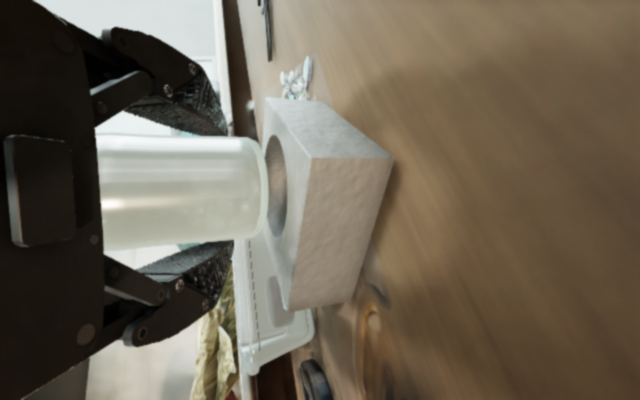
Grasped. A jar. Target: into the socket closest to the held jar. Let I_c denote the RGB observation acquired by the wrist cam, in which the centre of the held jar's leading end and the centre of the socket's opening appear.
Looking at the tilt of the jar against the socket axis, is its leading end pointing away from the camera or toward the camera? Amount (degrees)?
away, 4°
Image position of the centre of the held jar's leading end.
(257, 187)
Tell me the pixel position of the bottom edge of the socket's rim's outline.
(275, 238)
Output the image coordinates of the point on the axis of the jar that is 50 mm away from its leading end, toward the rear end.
(175, 190)
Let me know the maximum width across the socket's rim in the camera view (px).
104 px
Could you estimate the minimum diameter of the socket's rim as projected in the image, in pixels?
23 px
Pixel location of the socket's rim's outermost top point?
(271, 135)
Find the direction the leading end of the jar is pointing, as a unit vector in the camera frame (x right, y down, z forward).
[0.90, -0.05, 0.43]
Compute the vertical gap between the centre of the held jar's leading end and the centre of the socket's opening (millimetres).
8.7 mm
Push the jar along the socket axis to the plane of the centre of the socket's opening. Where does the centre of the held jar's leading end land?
(270, 187)
